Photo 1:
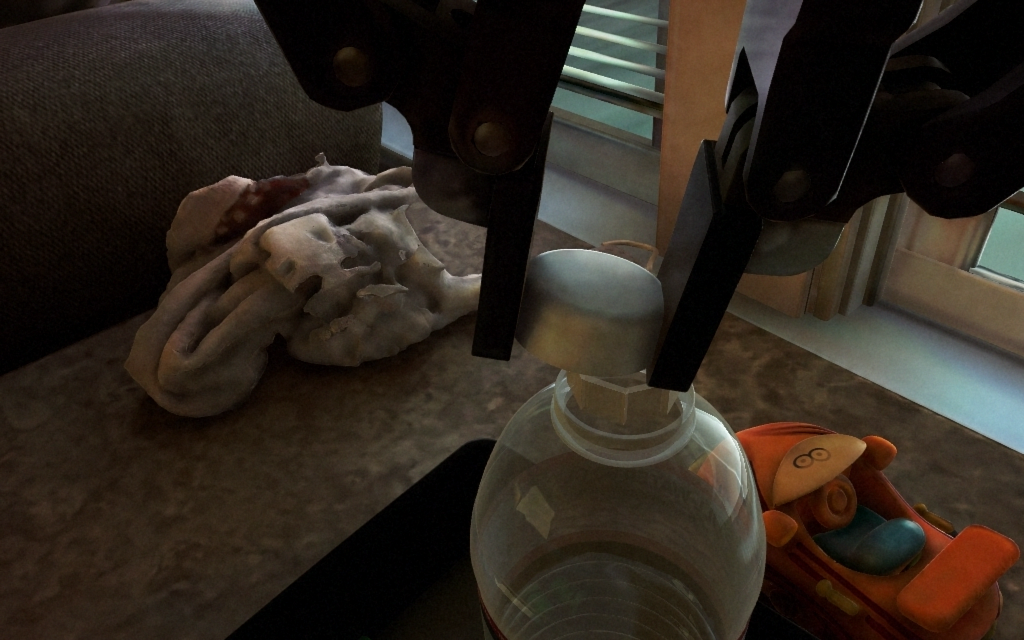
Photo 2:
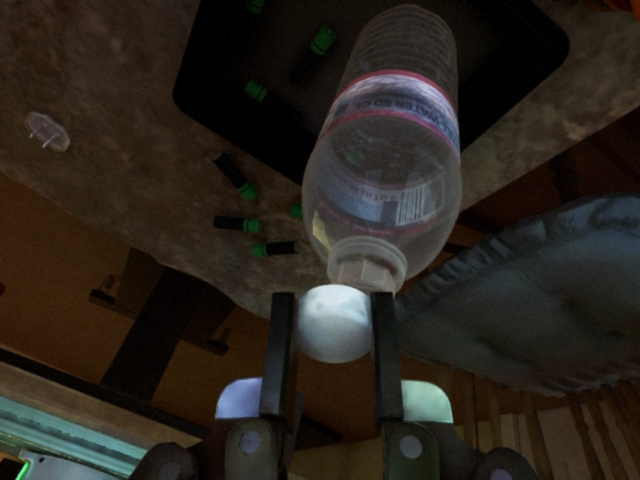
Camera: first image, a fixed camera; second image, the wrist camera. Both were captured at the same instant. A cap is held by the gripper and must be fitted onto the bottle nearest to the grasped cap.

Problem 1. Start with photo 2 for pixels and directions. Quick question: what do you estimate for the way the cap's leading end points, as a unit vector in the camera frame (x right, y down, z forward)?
[0.04, -0.62, 0.78]
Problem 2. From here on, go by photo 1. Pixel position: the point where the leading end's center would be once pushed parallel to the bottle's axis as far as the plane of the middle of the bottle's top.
[583, 358]
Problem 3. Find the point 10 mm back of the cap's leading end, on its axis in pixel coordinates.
[595, 284]
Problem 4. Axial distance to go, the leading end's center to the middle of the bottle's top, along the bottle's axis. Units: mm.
5.9 mm
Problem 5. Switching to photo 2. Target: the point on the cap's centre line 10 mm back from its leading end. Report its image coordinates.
[333, 337]
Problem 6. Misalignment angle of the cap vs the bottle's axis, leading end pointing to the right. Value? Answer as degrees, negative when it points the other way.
-9.1
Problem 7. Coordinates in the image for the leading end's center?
[334, 313]
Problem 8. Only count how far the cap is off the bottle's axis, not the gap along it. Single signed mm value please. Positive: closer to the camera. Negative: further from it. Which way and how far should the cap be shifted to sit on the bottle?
3.0
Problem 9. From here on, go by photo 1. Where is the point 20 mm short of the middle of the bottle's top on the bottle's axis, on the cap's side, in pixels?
[632, 261]
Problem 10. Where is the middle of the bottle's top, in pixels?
[626, 353]
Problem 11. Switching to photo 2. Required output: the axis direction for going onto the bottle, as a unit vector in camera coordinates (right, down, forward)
[0.21, -0.72, 0.66]
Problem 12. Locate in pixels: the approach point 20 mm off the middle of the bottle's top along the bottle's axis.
[350, 353]
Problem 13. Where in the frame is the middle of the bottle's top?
[360, 298]
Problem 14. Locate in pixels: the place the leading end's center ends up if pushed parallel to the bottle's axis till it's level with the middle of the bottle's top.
[337, 298]
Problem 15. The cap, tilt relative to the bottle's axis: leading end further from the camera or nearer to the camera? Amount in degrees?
Further, 9.8°
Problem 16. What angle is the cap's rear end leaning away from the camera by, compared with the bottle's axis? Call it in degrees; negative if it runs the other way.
-9.8
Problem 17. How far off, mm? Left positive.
7.4 mm
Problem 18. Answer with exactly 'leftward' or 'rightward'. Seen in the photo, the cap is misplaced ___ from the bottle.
leftward
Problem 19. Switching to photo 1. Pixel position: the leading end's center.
[584, 333]
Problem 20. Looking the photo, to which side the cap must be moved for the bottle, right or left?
Right
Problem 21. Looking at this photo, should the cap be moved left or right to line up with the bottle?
It should be moved right.
